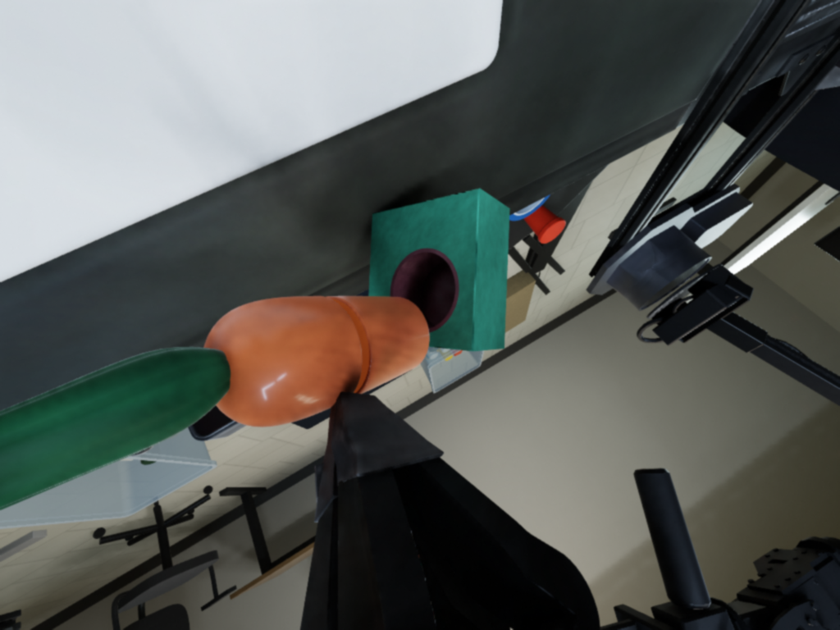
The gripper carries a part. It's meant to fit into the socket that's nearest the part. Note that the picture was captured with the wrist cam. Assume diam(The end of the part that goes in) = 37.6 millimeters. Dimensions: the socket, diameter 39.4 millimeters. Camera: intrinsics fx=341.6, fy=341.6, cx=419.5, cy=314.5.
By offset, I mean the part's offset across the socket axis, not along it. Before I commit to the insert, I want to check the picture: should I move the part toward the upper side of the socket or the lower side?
Move it toward the upper side in the picture.

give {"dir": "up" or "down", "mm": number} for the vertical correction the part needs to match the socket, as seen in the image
{"dir": "up", "mm": 21}

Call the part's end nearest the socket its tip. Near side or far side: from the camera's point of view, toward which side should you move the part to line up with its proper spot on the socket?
Far side

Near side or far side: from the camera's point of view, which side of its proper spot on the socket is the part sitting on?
Near side

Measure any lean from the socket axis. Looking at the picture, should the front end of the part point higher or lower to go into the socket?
lower

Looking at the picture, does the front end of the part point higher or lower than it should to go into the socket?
higher

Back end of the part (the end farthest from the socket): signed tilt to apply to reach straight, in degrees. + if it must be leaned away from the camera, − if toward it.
3.6°

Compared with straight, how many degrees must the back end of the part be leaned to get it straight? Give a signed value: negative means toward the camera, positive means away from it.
+3.6°
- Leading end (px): [398, 334]
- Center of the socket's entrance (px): [421, 290]
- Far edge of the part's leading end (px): [370, 330]
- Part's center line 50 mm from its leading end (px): [304, 355]
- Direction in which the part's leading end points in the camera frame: [0.58, -0.09, 0.81]
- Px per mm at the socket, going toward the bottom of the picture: 2.0
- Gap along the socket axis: 19 mm
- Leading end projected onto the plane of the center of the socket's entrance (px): [423, 333]
